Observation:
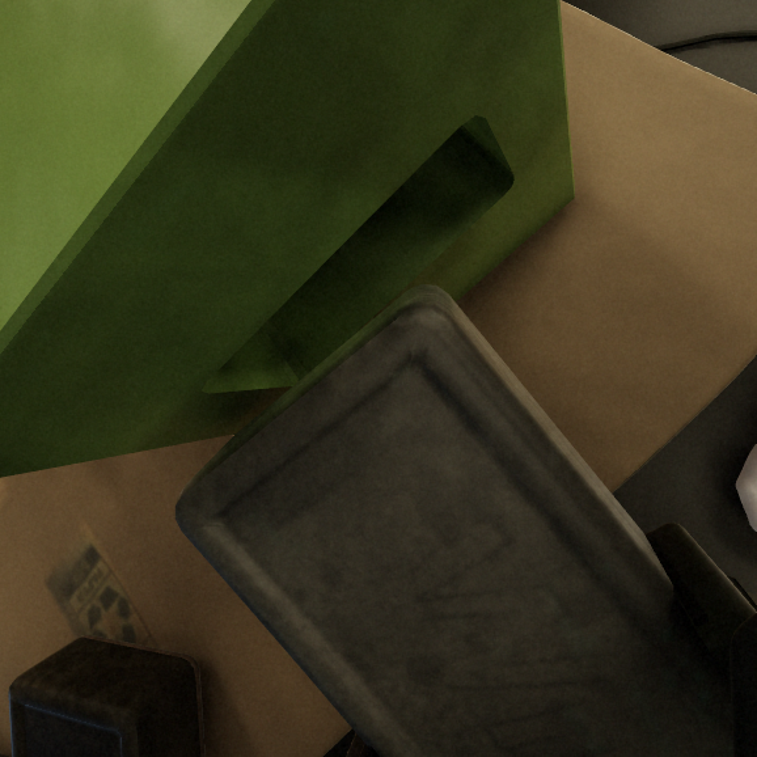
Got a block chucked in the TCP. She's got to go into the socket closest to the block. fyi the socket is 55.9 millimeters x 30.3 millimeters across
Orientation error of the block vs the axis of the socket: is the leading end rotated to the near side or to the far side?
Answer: Near side

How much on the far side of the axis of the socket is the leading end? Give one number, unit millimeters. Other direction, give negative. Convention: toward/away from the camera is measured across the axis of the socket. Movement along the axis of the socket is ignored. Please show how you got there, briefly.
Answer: Leading end at [302, 378], socket at [365, 282]
Gap along the axis ≈ 5.6 mm
Pushed straight in, it lands at [283, 351]
Its miss has a component of 6.1 px to the far side
Scale that way ≈ 2.25 px/mm
Offset = 6.1 / 2.25 = 2.7 mm
Final answer: 2.7

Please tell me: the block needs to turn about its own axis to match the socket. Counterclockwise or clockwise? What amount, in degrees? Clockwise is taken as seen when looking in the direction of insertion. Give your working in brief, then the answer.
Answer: Across its leading end, its midline runs from [200, 460] to [420, 283]
Matched to the socket, that would run from [204, 456] to [420, 284]
So it's rolled about 3° clockwise
Final answer: Counterclockwise, 3°
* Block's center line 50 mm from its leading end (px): [495, 607]
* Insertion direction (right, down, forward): [-0.57, -0.76, 0.32]
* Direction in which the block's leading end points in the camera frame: [-0.64, -0.77, -0.05]
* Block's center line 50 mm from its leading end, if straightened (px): [511, 677]
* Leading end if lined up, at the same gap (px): [386, 308]
